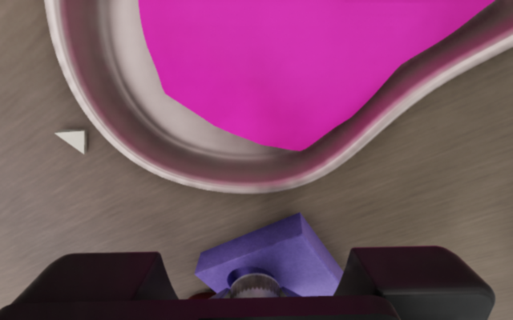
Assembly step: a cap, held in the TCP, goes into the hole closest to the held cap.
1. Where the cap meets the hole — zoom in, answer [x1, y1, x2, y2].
[200, 210, 310, 320]
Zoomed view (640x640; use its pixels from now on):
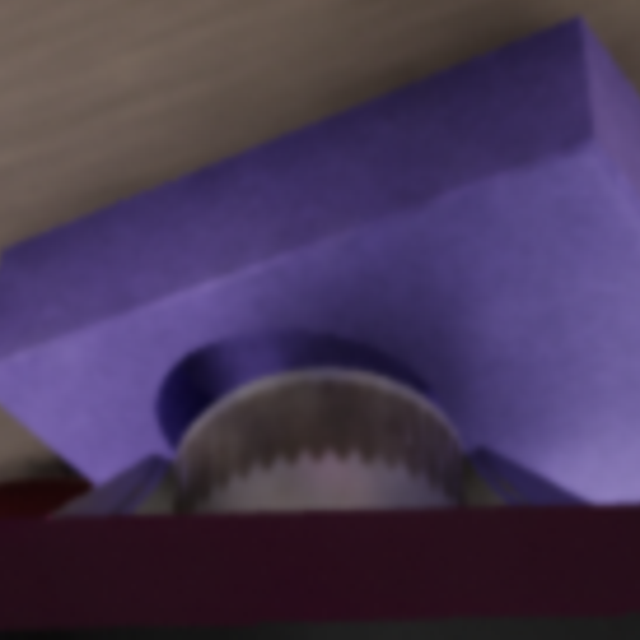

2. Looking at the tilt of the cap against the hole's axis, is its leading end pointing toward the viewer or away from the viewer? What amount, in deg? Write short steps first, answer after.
Leading end at (319,476)
10 mm back along its center line: (323,565)
If it were straight, that would be at (312,575)
The difference has a component of 9.4 px toward the viewer
At about 5.55 px/mm, that's 9.4 / 5.55 = 1.7 mm
Its rear end leans asin(1.7 / 10) = 10° that way, so its leading end points away from the viewer
=> 10° away
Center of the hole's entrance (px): (299,421)
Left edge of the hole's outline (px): (155,408)
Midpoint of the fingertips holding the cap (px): (308,490)
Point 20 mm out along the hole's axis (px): (282,618)
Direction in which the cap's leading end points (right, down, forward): [-0.04, -0.38, 0.93]
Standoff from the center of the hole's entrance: 5.9 mm
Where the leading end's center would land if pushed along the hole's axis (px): (323,422)
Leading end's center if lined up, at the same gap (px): (295,475)
